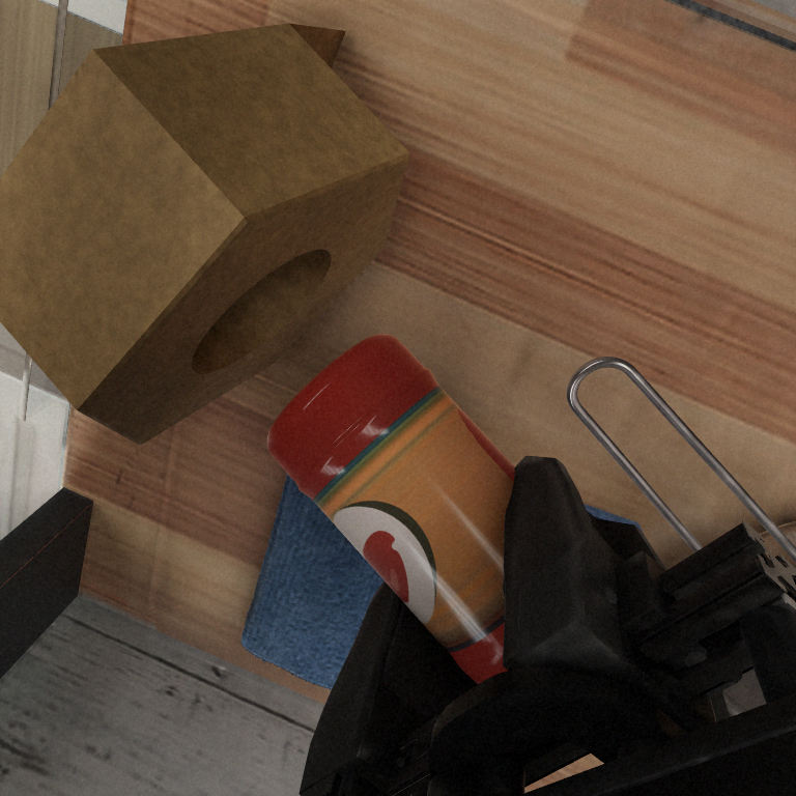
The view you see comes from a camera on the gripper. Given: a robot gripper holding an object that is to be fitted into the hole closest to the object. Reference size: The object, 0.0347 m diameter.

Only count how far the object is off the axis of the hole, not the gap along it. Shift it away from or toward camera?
Away
